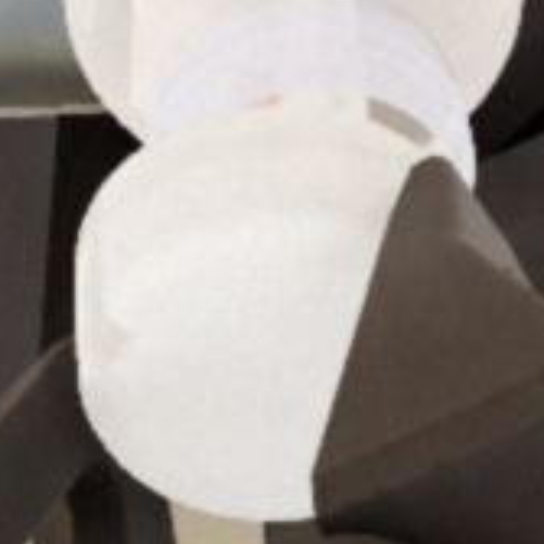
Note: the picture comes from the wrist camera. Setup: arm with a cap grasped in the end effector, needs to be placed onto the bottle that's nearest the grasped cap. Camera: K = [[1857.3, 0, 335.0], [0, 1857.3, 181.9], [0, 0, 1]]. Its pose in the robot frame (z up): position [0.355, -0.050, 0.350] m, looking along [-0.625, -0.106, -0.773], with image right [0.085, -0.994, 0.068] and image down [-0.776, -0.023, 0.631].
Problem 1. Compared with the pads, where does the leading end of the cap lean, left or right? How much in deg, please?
0°
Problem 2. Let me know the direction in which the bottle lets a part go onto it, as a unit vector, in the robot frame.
[0.00, 0.00, -1.00]
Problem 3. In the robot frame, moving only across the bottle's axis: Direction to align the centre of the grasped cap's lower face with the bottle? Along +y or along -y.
-y
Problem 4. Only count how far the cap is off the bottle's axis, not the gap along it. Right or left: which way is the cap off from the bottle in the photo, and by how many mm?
Left, 4 mm
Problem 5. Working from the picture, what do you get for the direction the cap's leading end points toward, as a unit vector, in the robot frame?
[-0.01, -0.01, -1.00]
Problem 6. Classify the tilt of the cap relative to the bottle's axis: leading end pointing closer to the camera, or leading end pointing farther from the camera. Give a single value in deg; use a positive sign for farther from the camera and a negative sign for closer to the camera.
1
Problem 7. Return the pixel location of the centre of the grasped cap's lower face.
[276, 257]
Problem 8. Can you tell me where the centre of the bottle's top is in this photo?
[314, 210]
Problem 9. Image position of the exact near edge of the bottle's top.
[304, 81]
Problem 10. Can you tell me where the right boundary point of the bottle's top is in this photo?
[473, 198]
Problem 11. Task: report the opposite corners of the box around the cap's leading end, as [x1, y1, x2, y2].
[77, 98, 473, 397]
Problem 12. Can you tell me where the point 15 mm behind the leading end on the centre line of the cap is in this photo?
[282, 356]
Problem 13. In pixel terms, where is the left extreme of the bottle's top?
[153, 223]
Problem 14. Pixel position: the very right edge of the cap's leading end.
[474, 242]
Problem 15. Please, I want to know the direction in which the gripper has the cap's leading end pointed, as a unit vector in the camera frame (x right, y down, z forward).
[-0.06, -0.62, 0.78]
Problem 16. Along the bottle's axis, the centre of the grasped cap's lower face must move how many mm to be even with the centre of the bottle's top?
7 mm
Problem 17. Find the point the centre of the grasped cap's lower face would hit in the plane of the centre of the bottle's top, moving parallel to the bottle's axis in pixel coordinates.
[274, 213]
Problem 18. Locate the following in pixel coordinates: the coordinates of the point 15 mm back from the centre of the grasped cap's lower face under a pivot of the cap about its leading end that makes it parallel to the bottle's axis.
[283, 357]
